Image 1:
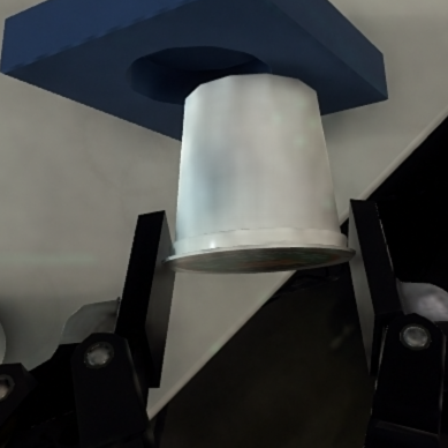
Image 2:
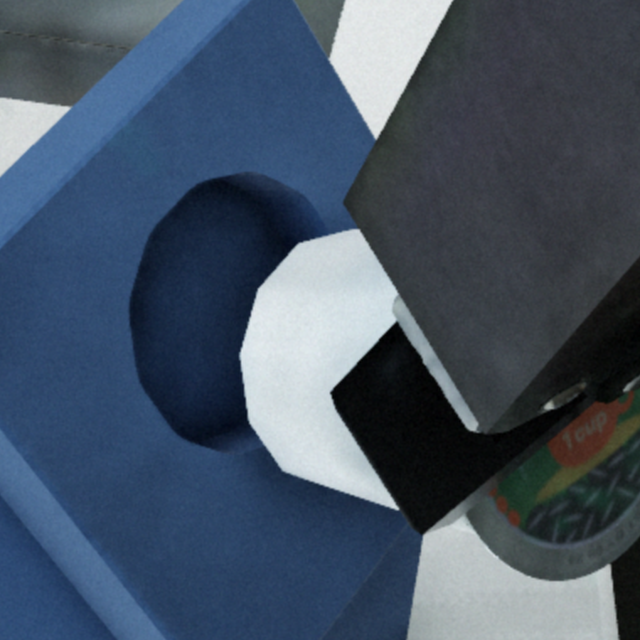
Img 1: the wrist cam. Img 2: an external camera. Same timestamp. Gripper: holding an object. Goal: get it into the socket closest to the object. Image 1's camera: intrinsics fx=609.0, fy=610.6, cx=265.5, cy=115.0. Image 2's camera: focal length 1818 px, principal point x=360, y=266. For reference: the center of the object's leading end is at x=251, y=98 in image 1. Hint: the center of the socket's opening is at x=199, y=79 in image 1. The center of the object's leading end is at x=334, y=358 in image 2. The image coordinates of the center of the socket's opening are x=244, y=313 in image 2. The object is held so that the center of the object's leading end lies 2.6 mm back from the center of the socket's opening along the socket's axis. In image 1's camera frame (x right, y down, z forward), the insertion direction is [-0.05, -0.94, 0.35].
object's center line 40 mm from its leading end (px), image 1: x=258, y=241
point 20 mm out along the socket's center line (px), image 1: x=200, y=150
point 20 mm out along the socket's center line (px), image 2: x=340, y=321
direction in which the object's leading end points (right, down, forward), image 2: [-0.69, -0.03, 0.72]
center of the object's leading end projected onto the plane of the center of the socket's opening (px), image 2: x=322, y=357
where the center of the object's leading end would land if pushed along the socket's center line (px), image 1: x=251, y=90
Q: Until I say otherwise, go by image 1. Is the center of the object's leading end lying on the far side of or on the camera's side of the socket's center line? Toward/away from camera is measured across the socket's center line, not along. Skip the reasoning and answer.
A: far side
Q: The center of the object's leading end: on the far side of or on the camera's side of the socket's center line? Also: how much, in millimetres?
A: far side, 8.6 mm
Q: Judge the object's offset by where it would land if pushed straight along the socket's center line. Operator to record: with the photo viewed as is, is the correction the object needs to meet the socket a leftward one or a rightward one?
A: Leftward
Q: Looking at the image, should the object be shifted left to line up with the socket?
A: Yes
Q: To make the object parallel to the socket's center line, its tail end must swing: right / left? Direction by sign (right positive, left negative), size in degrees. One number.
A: -0.5
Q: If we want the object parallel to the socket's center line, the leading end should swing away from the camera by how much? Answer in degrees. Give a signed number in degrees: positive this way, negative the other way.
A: -0.1
